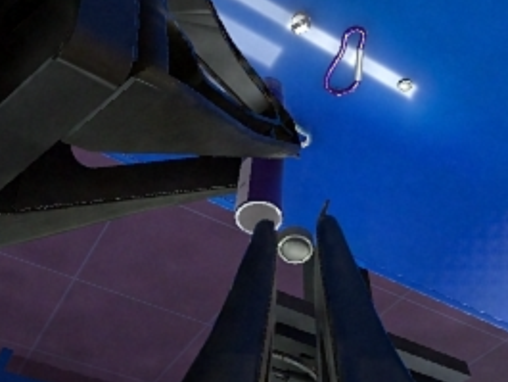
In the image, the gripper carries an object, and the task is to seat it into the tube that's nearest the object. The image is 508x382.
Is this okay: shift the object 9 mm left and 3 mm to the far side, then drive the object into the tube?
No. Tilt the object's tail end 9° to the far side, pivoting on its leading end. Then make that move, and push it straight in.

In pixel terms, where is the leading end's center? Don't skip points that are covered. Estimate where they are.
(295, 239)

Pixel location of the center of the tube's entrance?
(258, 218)

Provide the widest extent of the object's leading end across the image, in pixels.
37

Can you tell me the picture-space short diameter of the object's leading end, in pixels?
30

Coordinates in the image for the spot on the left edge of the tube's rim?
(237, 217)

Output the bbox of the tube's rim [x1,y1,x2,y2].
[238, 203, 279, 232]

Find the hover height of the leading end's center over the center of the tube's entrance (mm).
8

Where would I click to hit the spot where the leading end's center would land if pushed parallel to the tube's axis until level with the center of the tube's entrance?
(295, 211)
